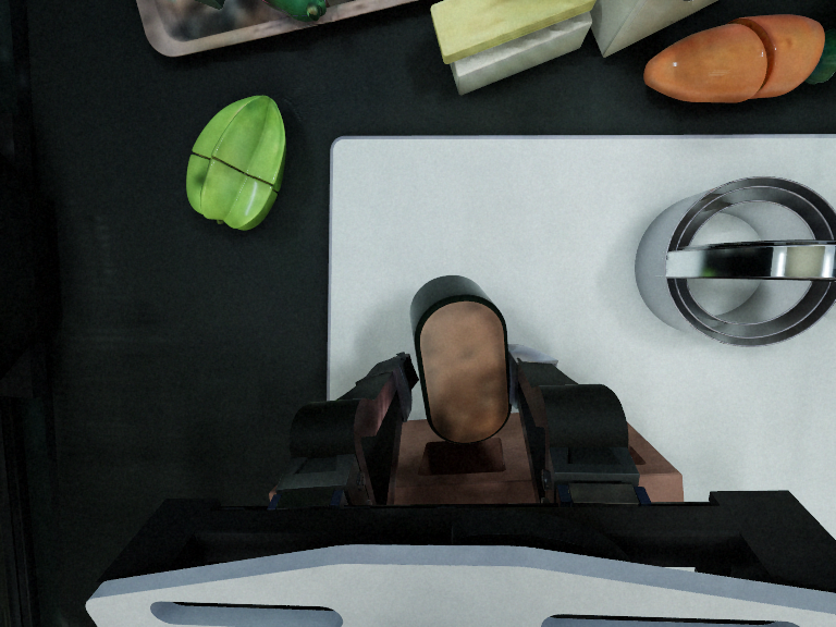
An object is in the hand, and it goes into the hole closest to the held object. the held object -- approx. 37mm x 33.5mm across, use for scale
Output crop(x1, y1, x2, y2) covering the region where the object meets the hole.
crop(350, 230, 660, 540)
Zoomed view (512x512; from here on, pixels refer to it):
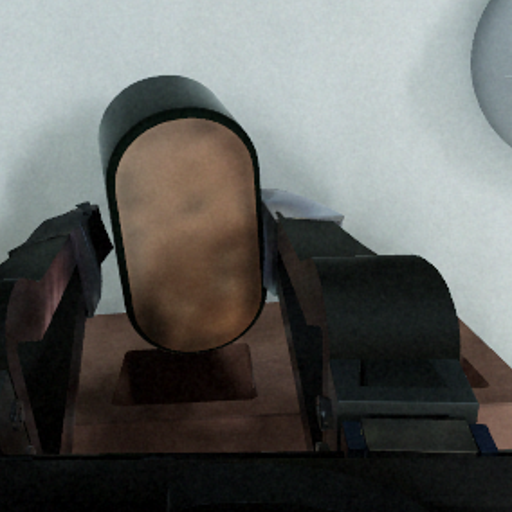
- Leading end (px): (191, 318)
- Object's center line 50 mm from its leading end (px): (172, 159)
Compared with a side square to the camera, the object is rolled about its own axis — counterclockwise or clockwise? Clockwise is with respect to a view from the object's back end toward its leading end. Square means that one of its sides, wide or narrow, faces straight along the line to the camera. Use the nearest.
Counterclockwise
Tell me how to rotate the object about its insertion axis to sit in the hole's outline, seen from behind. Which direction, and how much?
Clockwise, 11 degrees
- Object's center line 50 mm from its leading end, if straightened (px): (171, 146)
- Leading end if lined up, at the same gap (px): (178, 319)
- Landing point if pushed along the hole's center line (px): (197, 371)
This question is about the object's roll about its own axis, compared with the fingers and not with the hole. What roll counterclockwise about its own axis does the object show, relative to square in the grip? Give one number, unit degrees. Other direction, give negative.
11
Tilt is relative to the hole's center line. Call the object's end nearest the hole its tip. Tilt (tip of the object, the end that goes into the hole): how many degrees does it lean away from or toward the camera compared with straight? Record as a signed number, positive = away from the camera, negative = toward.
16°
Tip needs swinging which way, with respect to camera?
Toward the camera.
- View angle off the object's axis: 53°
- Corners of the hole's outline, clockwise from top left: (125, 350), (248, 343), (258, 399), (110, 406)
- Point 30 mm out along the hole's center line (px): (172, 272)
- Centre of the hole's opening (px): (184, 372)
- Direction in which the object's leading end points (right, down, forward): [0.14, 0.93, 0.35]
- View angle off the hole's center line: 65°
